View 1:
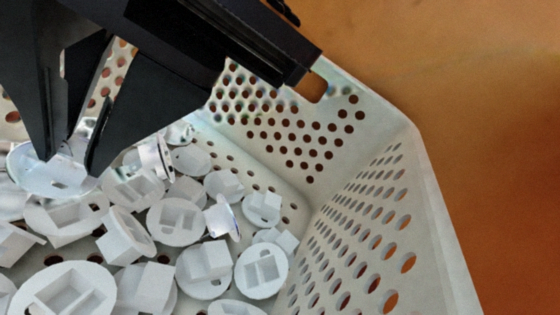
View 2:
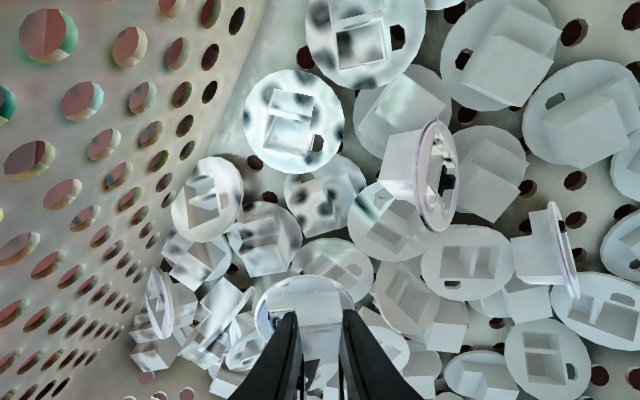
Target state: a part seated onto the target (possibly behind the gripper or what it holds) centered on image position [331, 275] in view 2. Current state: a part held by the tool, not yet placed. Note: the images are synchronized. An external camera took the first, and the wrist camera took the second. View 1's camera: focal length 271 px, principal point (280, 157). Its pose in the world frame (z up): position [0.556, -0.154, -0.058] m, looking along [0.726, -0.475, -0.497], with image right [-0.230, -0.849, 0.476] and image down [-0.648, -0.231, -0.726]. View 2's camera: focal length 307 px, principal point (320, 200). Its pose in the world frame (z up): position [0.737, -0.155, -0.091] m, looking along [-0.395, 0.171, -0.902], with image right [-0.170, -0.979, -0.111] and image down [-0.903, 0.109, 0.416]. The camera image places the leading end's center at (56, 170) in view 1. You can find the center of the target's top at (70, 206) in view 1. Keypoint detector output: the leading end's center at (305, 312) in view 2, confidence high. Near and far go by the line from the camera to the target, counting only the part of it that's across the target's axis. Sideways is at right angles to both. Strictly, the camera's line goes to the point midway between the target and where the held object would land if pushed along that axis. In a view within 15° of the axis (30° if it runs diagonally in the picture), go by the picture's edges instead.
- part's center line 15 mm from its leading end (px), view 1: (68, 147)
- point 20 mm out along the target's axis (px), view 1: (74, 178)
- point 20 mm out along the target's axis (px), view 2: (327, 312)
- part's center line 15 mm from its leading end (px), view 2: (308, 349)
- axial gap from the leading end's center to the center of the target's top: 21.2 mm
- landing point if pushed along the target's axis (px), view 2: (313, 272)
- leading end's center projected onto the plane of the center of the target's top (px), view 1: (53, 201)

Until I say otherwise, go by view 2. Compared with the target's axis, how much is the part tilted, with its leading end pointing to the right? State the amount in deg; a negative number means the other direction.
-12

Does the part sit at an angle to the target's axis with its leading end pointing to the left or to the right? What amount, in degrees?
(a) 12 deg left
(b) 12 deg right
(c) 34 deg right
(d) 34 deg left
a

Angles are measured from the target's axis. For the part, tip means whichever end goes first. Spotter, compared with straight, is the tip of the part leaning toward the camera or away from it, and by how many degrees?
Away from the camera, 3°

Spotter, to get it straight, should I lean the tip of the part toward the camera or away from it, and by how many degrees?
Toward the camera, 3°
